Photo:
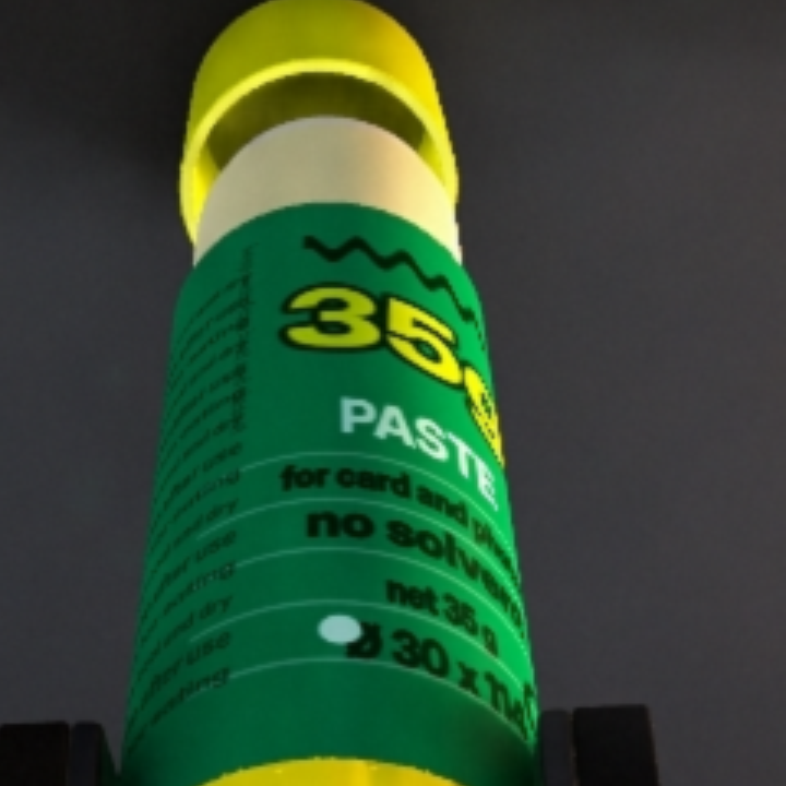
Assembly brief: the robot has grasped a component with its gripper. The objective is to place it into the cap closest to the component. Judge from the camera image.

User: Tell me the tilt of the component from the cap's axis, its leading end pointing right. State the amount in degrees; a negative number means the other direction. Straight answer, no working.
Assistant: 1
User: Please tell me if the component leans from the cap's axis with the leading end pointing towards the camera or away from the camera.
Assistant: towards
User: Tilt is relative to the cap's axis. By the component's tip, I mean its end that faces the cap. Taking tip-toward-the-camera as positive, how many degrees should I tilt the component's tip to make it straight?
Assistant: -7 degrees
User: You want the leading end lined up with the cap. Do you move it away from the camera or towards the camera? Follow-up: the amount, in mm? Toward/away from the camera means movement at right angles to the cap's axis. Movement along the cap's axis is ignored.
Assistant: 0 mm
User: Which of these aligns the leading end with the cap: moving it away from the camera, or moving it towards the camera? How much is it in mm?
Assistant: 0 mm
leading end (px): (326, 218)
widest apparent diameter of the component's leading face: 233 px
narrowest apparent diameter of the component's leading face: 203 px
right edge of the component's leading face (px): (443, 212)
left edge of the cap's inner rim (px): (192, 199)
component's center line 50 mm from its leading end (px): (329, 507)
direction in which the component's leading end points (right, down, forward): [0.04, -0.52, 0.85]
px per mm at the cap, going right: 9.1
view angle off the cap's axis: 21°
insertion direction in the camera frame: [0.02, -0.41, 0.91]
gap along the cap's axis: 9 mm
